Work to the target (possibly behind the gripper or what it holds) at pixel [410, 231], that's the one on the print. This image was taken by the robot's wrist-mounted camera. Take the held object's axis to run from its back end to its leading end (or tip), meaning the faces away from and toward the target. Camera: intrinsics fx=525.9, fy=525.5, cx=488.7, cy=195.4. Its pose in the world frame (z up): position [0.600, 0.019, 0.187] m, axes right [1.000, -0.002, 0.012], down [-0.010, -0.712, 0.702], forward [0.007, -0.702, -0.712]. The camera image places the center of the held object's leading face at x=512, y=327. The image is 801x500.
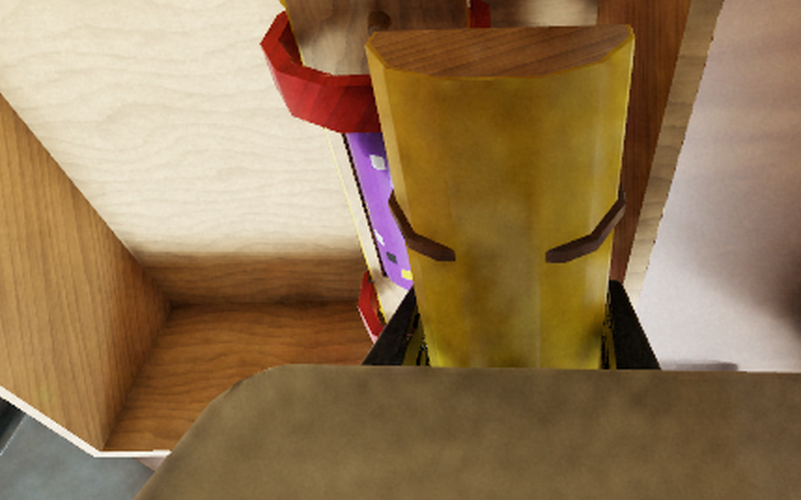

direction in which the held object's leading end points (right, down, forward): [0.08, -0.60, 0.80]
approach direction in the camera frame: [-0.01, -0.70, 0.71]
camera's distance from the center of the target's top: 15.5 cm
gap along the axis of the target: 32.3 mm
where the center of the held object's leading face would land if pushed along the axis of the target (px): x=507, y=229
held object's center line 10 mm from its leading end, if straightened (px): x=514, y=364
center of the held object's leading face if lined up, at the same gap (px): x=397, y=328

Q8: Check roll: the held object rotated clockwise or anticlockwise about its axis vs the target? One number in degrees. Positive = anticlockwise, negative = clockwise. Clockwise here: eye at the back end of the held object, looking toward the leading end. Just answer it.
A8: 1

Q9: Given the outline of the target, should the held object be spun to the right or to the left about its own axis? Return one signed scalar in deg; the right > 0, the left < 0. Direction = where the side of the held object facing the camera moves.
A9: 1

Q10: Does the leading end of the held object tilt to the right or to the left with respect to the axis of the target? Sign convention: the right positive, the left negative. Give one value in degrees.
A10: 6

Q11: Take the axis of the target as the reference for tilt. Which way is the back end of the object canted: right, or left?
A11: It's canted left.

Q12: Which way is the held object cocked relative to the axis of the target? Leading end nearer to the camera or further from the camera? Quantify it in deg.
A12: further, 7 degrees

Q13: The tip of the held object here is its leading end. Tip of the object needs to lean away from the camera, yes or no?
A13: No

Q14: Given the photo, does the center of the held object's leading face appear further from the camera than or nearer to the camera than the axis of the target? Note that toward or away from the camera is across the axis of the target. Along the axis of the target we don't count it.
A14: nearer

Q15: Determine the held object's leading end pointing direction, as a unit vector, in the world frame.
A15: [0.09, -0.13, -0.99]

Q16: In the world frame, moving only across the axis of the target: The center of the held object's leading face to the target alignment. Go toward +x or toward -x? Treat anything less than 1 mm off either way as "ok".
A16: -x

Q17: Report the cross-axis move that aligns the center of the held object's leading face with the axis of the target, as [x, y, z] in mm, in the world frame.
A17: [-28.5, -0.2, 0.0]
